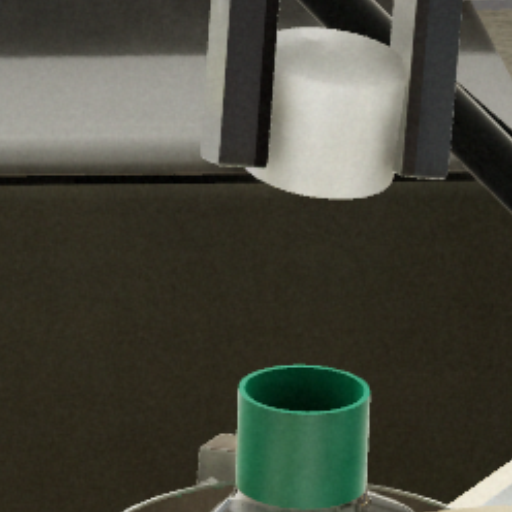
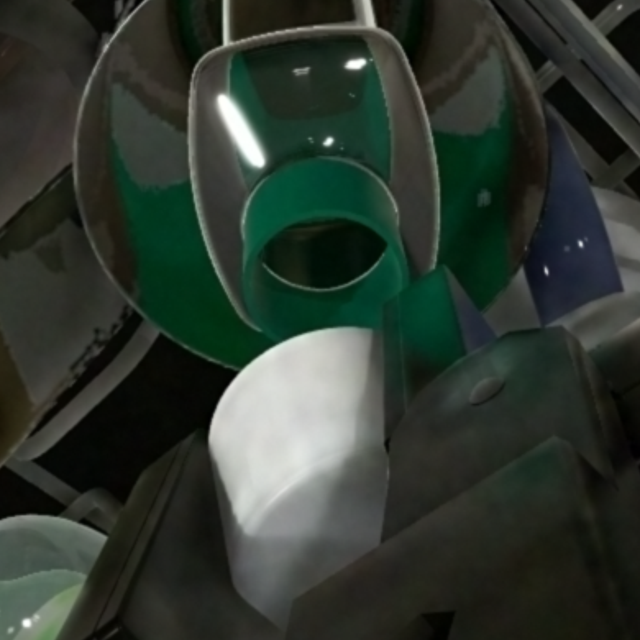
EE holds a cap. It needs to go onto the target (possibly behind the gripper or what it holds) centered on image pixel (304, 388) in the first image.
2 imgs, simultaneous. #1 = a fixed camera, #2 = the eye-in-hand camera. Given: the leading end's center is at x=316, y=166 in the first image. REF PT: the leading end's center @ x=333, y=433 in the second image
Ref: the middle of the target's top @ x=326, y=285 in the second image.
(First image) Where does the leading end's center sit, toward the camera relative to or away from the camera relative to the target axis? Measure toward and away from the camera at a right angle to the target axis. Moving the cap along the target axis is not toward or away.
away
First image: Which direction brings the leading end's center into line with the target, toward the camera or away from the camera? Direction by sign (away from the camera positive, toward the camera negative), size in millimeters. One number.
-3
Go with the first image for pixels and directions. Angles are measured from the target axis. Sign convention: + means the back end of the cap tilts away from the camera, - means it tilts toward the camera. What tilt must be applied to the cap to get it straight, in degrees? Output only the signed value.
+5
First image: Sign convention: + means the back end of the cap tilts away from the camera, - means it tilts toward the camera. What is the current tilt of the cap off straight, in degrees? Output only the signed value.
-5
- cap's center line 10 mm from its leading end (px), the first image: x=326, y=105
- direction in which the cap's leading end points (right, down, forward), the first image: [-0.15, 0.89, 0.42]
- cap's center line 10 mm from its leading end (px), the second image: x=355, y=500
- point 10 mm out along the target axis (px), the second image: x=329, y=327
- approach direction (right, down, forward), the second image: [-0.09, -0.49, 0.87]
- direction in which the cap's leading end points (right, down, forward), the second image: [-0.23, -0.50, 0.84]
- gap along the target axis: 35 mm
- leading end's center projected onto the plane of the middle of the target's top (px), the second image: x=320, y=263
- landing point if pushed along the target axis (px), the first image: x=310, y=381
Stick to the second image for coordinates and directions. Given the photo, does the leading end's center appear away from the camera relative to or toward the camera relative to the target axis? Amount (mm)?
3 mm toward
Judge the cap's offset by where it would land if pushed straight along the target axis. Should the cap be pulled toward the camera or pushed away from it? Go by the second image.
pushed
